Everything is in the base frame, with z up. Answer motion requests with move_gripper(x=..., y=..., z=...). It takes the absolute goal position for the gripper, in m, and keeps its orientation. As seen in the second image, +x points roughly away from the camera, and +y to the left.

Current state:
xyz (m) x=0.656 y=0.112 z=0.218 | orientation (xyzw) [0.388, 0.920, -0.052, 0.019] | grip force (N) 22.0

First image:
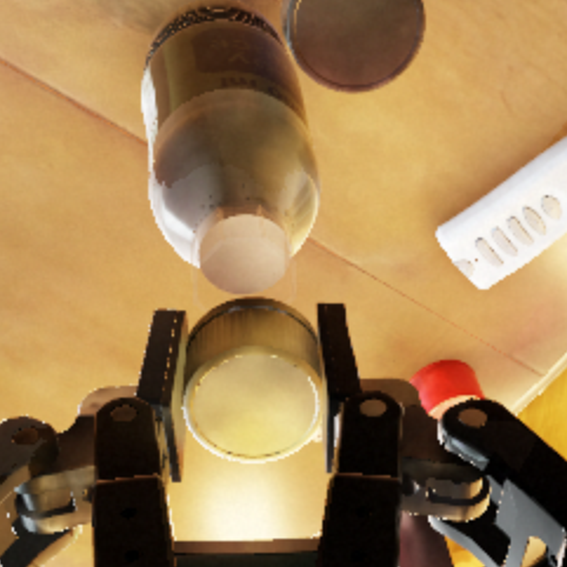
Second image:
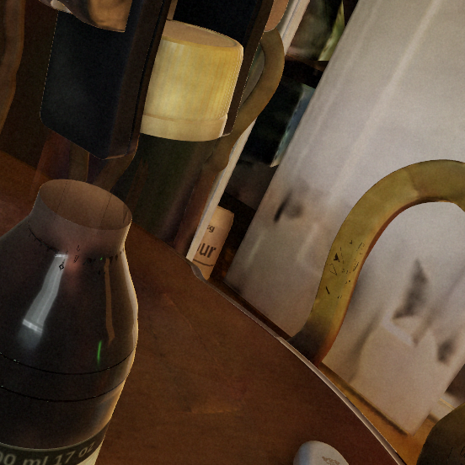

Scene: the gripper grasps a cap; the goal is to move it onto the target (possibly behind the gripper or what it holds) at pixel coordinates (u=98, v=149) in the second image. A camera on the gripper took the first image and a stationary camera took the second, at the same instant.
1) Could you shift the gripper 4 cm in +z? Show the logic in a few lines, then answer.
Now at x=0.656 y=0.112 z=0.218
Move by x=0.000 y=0.000 z=0.040
x: 0.656 + 0.000 = 0.656
y: 0.112 + 0.000 = 0.112
z: 0.218 + 0.040 = 0.258
So: move_gripper(x=0.656, y=0.112, z=0.258)

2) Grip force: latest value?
22.0 N
